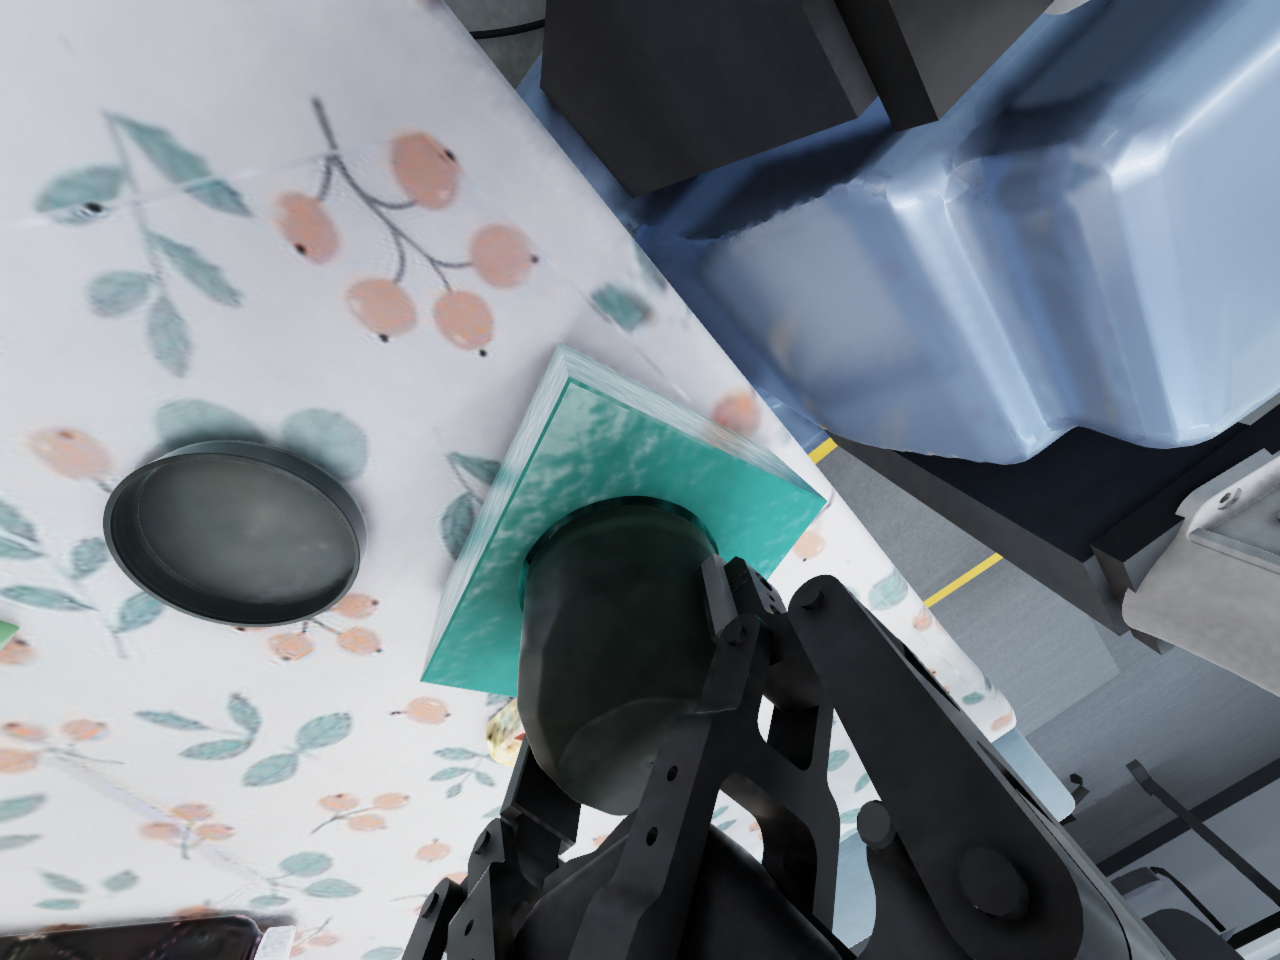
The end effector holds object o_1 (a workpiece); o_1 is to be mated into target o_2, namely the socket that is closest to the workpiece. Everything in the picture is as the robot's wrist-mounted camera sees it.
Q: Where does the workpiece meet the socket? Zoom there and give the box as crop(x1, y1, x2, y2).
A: crop(400, 440, 850, 890)
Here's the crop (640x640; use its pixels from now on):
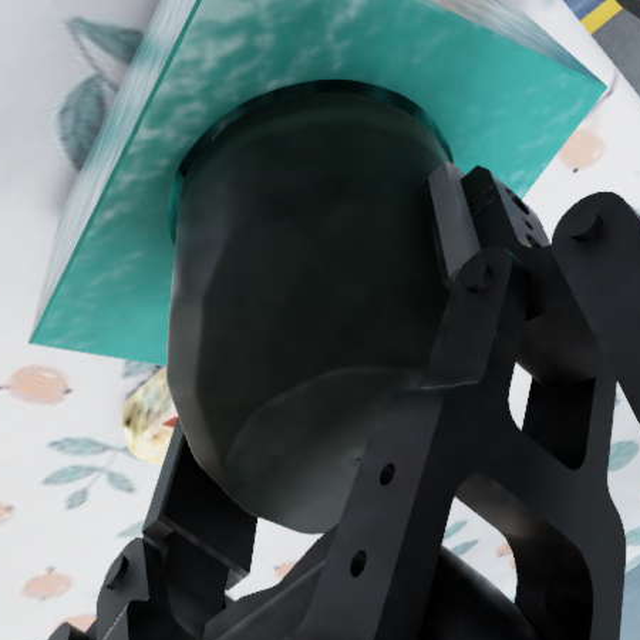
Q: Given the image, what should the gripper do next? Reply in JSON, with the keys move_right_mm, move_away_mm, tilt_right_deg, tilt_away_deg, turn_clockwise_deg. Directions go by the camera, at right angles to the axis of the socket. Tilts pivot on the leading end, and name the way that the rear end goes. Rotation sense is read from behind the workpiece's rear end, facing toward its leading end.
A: {"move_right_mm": -0.3, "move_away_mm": 0.3, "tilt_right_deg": 4, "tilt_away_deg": 4, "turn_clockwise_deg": 0}
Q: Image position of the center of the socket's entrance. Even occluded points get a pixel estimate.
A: (317, 205)
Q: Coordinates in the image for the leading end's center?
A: (321, 215)
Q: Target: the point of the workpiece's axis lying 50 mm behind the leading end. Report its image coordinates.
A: (344, 372)
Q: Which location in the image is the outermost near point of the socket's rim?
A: (284, 86)
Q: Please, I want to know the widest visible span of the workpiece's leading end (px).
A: 281 px
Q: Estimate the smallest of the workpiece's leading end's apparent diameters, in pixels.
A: 223 px
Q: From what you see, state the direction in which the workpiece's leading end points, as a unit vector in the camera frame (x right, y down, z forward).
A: [-0.12, -0.43, 0.90]
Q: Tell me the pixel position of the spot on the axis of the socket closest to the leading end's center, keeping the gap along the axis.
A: (320, 216)
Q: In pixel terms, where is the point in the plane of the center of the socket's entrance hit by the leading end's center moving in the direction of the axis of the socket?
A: (318, 204)
